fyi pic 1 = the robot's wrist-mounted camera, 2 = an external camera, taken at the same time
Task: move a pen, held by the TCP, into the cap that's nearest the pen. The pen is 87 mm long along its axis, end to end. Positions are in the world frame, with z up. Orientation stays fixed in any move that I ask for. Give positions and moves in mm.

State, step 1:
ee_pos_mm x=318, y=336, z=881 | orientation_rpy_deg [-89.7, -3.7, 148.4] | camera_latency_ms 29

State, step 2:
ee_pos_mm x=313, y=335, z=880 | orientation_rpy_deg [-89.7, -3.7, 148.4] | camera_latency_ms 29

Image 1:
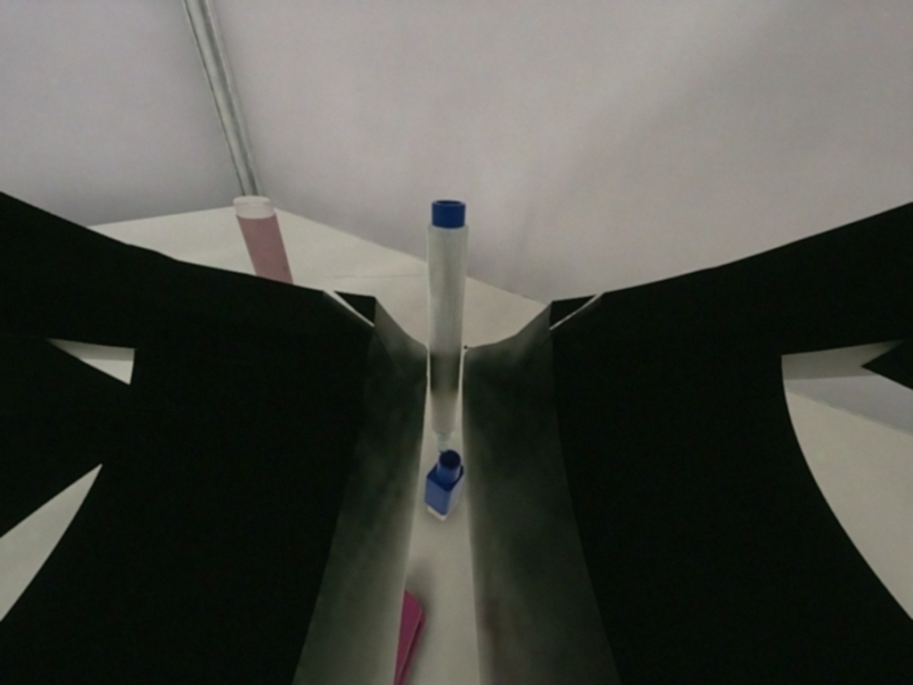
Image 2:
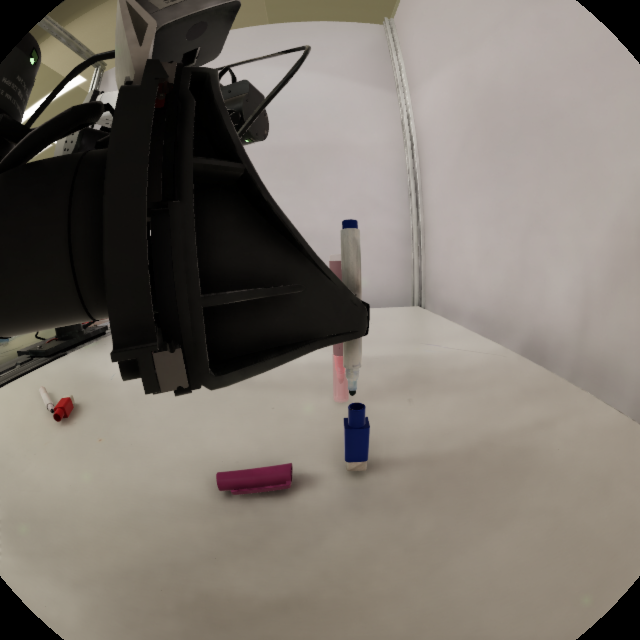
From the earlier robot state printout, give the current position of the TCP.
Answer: x=313, y=335, z=880

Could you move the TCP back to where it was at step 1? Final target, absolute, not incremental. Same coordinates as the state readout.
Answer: x=318, y=336, z=881
